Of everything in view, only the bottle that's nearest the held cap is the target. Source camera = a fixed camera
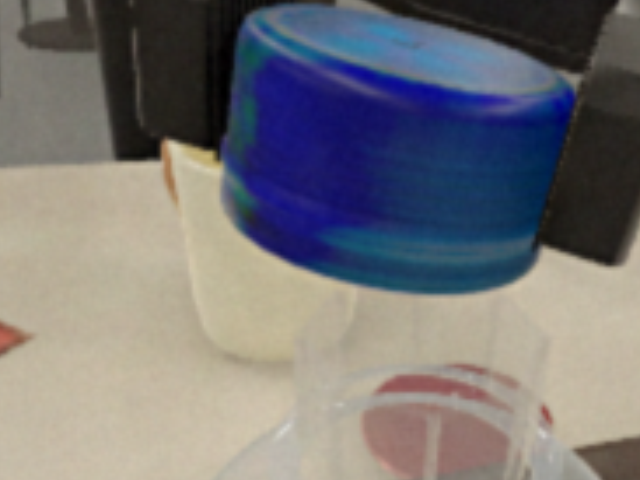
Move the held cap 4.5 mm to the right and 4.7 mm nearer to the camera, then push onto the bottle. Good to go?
No. Swing the held cap's tail end 8° to the left and 4° nearer to the camera, pivoting on its lower end. Then make that move, and push it straight on.
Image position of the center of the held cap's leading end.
(385, 220)
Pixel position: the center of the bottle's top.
(425, 337)
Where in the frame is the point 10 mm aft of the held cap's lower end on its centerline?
(403, 123)
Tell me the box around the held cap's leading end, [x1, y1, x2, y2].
[219, 161, 538, 297]
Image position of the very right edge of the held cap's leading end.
(537, 249)
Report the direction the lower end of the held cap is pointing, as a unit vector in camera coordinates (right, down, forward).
[-0.23, 0.86, 0.45]
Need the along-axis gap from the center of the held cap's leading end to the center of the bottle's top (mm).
10.6
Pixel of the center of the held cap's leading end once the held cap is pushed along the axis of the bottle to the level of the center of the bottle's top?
(383, 310)
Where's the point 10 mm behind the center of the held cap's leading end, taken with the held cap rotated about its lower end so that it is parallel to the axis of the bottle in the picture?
(388, 123)
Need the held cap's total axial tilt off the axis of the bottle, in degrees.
9
